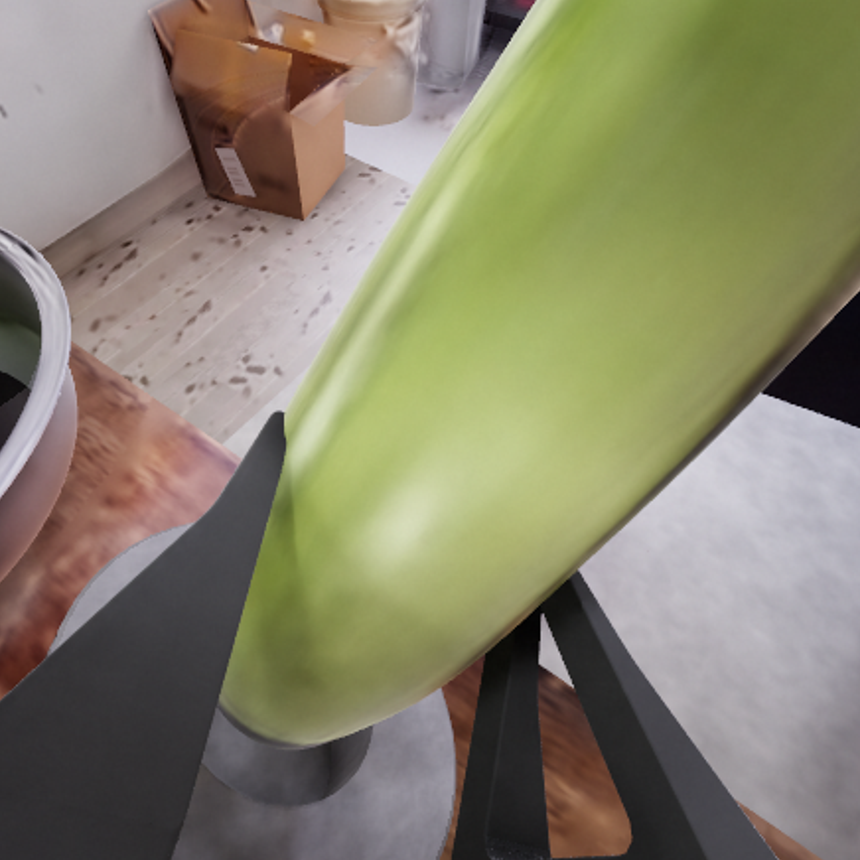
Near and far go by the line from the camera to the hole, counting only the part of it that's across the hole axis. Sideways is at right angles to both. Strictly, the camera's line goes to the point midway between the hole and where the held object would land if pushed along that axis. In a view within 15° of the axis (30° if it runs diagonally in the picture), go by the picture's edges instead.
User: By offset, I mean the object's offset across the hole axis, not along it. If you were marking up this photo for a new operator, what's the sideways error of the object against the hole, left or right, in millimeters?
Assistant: Left, 3.2 mm

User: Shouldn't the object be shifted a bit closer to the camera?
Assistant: No

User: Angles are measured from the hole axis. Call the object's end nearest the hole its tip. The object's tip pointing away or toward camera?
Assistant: away

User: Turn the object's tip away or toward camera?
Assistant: toward
